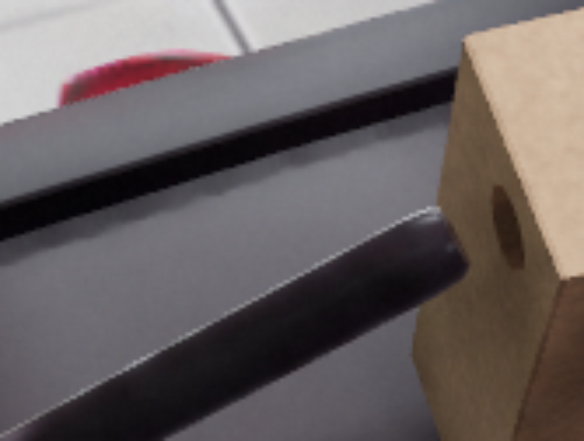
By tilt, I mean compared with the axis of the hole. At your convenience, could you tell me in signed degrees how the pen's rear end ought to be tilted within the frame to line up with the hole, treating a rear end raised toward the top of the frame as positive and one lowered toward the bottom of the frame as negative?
+14°
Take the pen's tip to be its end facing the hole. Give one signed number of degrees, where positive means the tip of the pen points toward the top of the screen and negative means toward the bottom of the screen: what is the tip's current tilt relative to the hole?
14
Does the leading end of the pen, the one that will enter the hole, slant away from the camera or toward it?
toward
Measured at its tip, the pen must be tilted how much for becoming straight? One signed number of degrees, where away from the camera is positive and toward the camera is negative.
+20°
